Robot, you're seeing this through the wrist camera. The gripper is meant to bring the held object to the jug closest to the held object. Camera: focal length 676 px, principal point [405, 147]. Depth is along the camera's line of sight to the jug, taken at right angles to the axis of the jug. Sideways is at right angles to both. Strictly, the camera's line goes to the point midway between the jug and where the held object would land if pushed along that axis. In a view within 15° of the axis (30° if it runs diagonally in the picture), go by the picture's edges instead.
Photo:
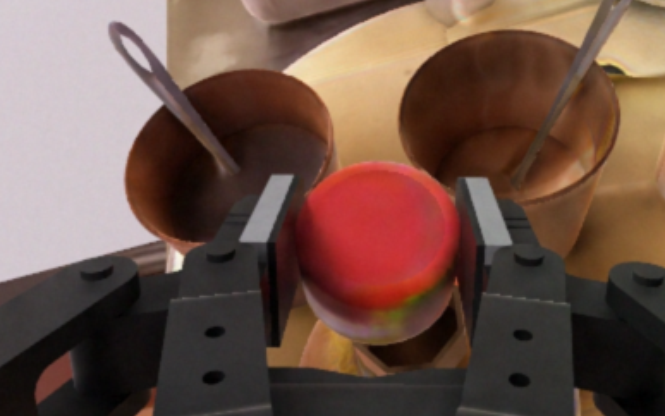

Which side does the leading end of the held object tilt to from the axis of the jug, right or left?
left
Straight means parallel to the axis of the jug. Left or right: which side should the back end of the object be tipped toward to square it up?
Left
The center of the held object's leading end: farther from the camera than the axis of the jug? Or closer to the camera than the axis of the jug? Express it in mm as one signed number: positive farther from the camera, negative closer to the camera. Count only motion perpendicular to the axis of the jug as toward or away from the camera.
+4.9
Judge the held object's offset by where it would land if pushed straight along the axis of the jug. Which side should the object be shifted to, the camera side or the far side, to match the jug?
The camera side, 4.9 mm.
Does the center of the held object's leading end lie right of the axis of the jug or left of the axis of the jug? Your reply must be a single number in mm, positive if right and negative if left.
-2.2
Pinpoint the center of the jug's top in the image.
[406, 315]
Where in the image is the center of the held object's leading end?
[379, 272]
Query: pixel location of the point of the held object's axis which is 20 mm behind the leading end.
[379, 229]
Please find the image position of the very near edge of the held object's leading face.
[406, 341]
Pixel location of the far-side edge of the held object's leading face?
[354, 211]
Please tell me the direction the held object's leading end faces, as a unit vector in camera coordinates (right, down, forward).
[-0.03, 0.61, 0.79]
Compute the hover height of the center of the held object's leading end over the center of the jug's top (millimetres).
18.3 mm
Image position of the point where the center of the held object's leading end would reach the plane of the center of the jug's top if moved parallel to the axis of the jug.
[391, 302]
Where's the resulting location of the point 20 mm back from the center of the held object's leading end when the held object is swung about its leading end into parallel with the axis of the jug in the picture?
[362, 233]
